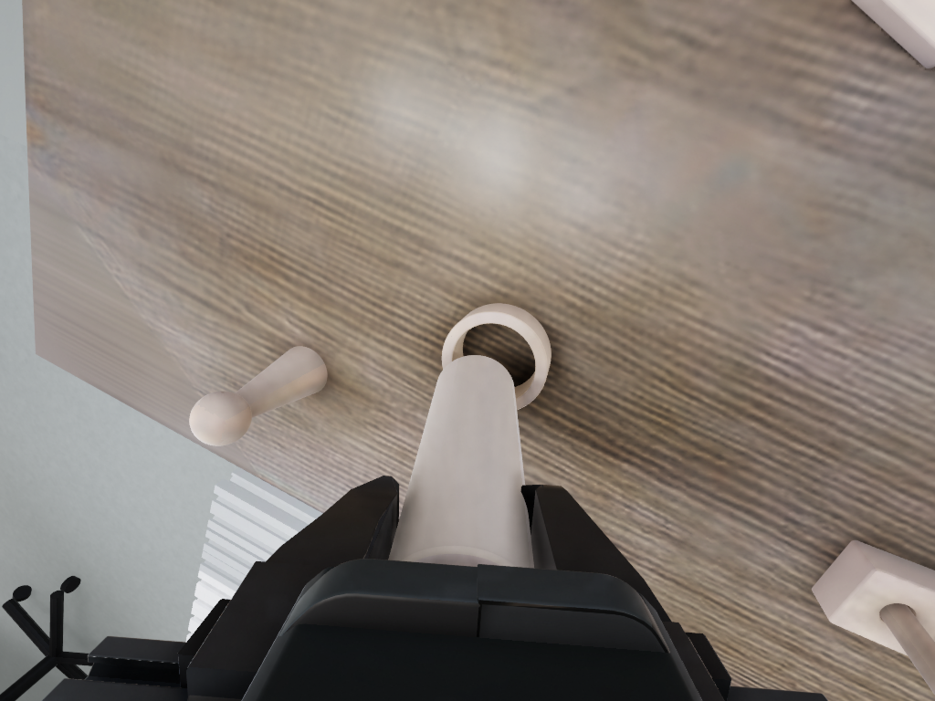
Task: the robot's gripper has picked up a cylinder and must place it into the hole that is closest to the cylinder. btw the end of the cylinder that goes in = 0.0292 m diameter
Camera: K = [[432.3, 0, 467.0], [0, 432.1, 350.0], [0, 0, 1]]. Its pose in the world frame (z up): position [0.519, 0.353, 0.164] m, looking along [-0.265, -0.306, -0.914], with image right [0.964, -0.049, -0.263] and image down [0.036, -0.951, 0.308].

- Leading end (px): [475, 390]
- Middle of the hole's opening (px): [492, 364]
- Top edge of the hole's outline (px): [493, 323]
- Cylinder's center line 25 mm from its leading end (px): [472, 426]
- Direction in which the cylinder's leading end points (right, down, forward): [0.05, -0.36, 0.93]
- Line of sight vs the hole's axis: 23.4 degrees
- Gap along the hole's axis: 5.3 mm
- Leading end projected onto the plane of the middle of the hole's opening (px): [478, 385]
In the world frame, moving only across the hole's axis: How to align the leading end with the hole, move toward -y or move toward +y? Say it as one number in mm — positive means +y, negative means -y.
+8.7
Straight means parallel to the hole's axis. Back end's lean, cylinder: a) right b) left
a
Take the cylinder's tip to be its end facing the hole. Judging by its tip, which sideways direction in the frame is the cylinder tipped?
Left
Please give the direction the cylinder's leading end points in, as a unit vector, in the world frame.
[-0.21, 0.06, -0.98]
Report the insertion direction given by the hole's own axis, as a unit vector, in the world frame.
[0.00, 0.00, -1.00]
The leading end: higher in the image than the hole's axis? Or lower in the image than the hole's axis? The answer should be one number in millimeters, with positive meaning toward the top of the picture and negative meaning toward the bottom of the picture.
-9.0
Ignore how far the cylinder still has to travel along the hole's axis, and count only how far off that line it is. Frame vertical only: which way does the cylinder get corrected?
Toward the top
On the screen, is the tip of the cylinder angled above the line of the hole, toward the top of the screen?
Yes
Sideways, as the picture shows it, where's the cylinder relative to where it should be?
Too far left
